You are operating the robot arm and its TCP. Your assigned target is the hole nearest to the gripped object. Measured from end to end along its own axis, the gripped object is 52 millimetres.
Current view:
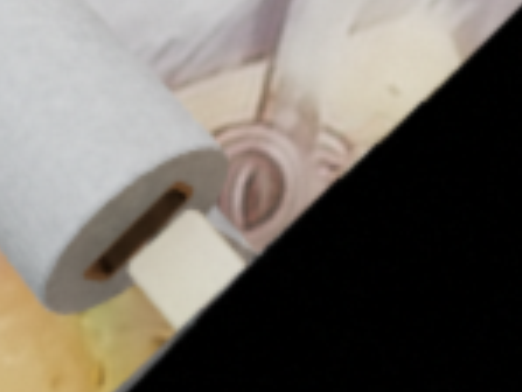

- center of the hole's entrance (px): (140, 232)
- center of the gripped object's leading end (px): (160, 237)
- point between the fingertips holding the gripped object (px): (266, 372)
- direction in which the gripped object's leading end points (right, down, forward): [-0.63, -0.64, 0.44]
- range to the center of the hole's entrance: 15.6 cm
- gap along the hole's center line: 2.3 mm
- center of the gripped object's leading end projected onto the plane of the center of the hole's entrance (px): (150, 224)
